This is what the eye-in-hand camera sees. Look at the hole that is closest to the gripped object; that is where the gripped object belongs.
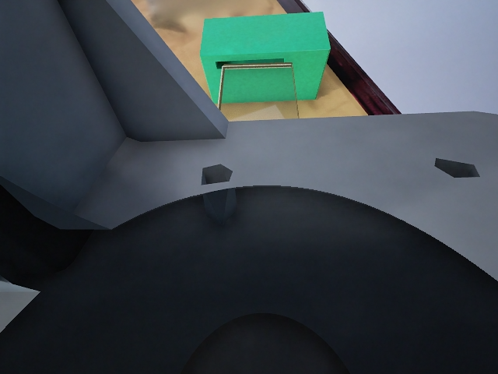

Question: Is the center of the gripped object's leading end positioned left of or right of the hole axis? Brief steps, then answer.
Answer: Leading end at (257, 64), hole at (250, 63)
Gap along the axis ≈ 16.9 mm
Pushed straight in, it lands at (257, 48)
Its miss has a component of 7.0 px right
Scale that way ≈ 1.26 px/mm
Offset = 7.0 / 1.26 = 5.6 mm
So: right

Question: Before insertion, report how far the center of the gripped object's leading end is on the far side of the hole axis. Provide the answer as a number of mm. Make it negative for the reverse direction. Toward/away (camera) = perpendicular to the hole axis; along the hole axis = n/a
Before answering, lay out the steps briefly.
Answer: Leading end at (257, 64), hole at (250, 63)
Gap along the axis ≈ 16.9 mm
Pushed straight in, it lands at (257, 48)
Its miss has a component of 15.3 px closer to the camera
Scale that way ≈ 1.17 px/mm
Offset = 15.3 / 1.17 = 13.1 mm
So: -13.1
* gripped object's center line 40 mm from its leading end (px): (257, 104)
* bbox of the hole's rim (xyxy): [215, 58, 285, 69]
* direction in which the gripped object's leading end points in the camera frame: [0.01, -0.90, 0.43]
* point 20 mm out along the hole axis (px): (250, 81)
